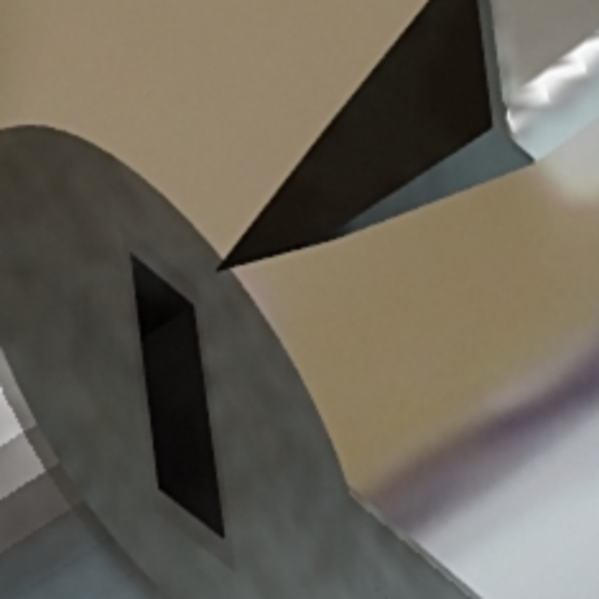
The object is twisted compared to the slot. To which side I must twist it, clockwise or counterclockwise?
Counterclockwise
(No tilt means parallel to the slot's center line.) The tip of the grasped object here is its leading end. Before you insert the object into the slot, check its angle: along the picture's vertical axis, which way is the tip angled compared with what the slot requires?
Down
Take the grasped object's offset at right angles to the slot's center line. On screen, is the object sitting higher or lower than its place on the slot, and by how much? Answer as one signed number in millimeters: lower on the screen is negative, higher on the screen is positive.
+3.6 mm
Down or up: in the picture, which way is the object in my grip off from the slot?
up
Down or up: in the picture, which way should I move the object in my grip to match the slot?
down
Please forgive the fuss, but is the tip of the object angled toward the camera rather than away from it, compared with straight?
No
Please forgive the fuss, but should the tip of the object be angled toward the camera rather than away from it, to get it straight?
Yes
